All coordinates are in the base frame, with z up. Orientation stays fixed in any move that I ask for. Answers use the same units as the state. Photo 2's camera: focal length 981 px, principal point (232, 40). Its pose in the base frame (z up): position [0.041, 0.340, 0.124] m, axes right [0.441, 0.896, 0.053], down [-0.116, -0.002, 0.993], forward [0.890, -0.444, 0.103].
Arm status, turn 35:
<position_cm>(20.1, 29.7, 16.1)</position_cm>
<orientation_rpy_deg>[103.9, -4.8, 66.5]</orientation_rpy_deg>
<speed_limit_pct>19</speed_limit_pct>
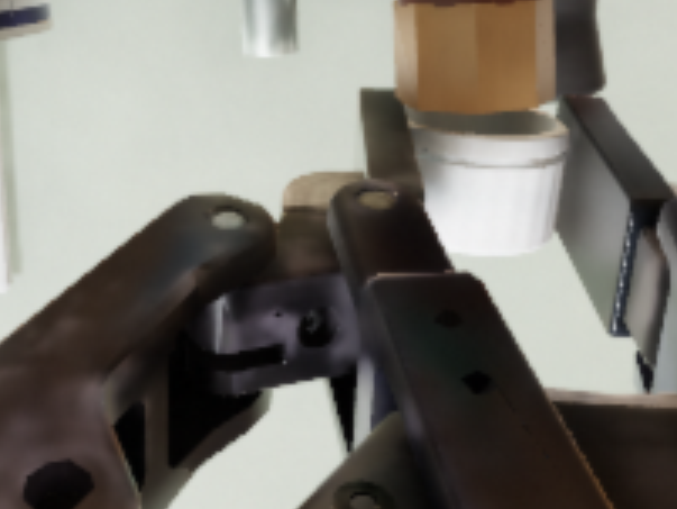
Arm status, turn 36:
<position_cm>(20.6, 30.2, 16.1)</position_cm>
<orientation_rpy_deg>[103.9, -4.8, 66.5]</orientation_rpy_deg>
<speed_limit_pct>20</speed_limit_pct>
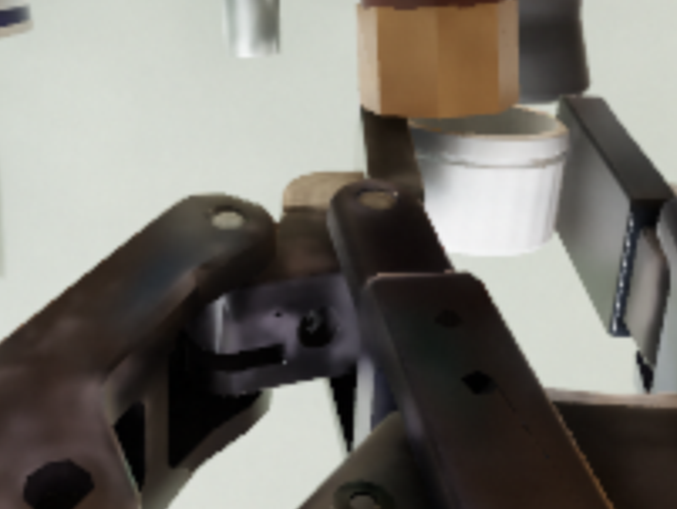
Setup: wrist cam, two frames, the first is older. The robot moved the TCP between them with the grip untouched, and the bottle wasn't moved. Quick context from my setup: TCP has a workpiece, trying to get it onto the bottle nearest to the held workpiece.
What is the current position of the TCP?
(20.6, 30.2, 16.1)
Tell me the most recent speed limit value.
20%
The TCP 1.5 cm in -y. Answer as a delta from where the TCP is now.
(0.0, -1.5, 0.0)
